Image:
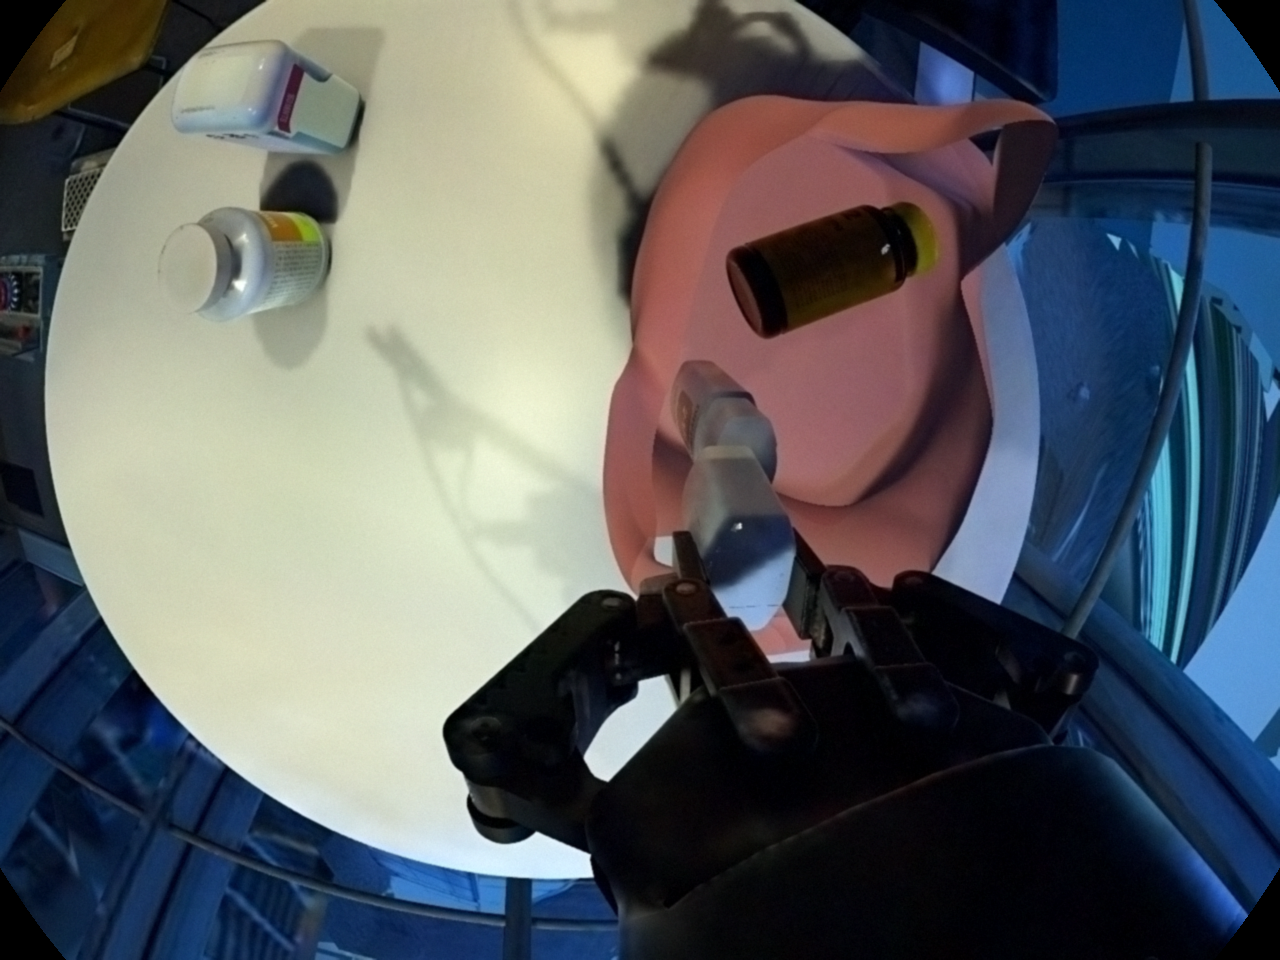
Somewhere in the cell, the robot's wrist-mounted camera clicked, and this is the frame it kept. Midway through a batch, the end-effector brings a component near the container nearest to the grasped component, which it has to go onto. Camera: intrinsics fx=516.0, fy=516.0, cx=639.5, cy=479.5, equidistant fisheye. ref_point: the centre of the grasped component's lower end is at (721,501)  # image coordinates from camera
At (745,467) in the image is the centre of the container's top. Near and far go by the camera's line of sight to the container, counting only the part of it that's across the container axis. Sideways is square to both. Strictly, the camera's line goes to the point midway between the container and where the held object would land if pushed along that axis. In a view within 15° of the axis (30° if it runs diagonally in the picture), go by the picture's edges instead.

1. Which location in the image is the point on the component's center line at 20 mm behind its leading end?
(732,533)
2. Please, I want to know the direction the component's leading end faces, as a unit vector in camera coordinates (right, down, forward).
[-0.04, -0.49, 0.87]
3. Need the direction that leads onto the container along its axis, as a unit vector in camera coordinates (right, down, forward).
[-0.08, -0.40, 0.91]
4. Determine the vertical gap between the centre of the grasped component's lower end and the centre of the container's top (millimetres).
9 mm
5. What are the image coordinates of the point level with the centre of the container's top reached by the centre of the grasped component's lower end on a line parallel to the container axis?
(716,491)
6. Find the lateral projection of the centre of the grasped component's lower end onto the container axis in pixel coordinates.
(751,476)
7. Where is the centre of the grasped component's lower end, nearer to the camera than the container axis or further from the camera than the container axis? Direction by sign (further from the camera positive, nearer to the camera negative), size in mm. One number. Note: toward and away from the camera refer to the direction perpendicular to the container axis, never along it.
3
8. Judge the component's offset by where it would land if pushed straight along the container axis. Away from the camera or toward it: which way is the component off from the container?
away
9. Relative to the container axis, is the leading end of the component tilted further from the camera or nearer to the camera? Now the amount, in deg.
Nearer, 3°
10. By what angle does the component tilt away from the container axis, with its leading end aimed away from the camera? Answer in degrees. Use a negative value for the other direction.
-3
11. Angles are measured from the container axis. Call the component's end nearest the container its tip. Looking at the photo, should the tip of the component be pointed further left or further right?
It should be pointed further left.
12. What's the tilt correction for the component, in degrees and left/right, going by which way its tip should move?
5° left
